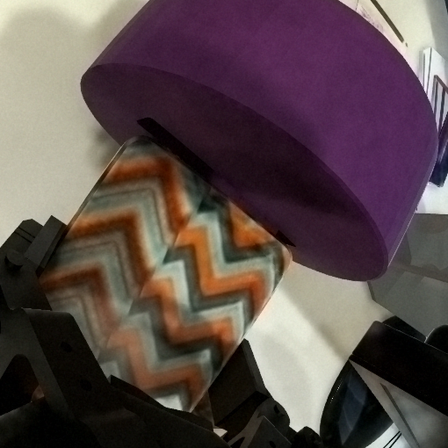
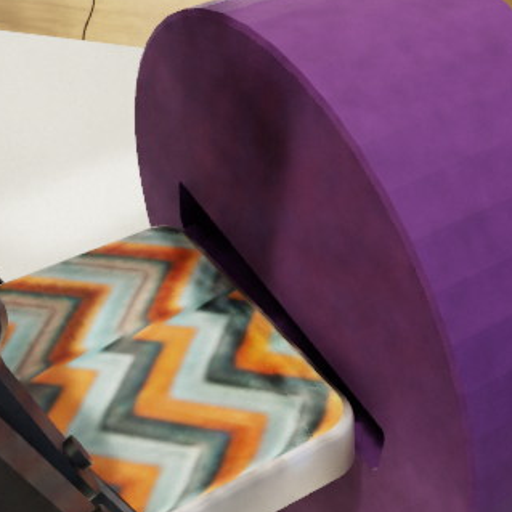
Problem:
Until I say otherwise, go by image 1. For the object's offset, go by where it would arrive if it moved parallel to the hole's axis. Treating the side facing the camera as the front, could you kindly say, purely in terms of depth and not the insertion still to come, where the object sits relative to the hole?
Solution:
Behind it

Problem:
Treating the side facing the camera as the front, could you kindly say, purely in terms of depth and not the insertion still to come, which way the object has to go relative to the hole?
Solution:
Toward the front
